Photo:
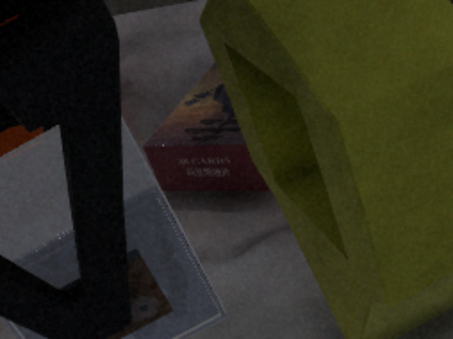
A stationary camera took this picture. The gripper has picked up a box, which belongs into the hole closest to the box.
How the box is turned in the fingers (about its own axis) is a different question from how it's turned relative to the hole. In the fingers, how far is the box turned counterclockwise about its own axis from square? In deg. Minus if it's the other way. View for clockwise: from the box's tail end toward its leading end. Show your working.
Across its leading end, its midline runs from (131, 135) to (201, 264)
Square in the fingers, that would run from (130, 132) to (203, 267)
So it's rolled about 4° clockwise
Final answer: -4
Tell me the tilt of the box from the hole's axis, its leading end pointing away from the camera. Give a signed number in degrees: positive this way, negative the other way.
-5
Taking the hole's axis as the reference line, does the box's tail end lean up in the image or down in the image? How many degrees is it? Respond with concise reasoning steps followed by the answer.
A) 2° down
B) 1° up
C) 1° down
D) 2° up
Leading end at (168, 203)
30 mm back along its center line: (58, 262)
If it were straight, that would be at (55, 260)
The difference has a component of 3.6 px down in the image
At about 4.2 px/mm, that's 3.6 / 4.2 = 0.9 mm
Its tail end leans asin(0.9 / 30) = 2° that way, so its leading end points up in the image
Final answer: A
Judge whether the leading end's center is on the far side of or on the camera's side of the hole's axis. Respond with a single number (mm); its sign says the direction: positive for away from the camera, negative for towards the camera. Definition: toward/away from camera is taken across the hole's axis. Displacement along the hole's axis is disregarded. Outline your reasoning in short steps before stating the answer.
Leading end at (168, 203), hole at (284, 146)
Gap along the axis ≈ 31.4 mm
Pushed straight in, it lands at (284, 146)
Its miss has a component of 0.2 px towards the camera
Scale that way ≈ 0.92 px/mm
Offset = 0.2 / 0.92 = 0.2 mm
Final answer: -0.2
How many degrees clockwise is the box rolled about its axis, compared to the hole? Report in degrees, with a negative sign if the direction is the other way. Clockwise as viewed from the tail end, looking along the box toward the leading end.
6
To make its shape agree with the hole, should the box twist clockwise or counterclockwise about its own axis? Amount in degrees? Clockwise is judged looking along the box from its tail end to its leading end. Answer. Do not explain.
Counterclockwise, 6°
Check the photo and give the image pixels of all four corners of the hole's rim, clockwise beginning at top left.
(223, 41), (296, 97), (348, 260), (275, 183)
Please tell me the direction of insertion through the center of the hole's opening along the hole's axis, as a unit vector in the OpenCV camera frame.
[0.90, -0.44, 0.02]
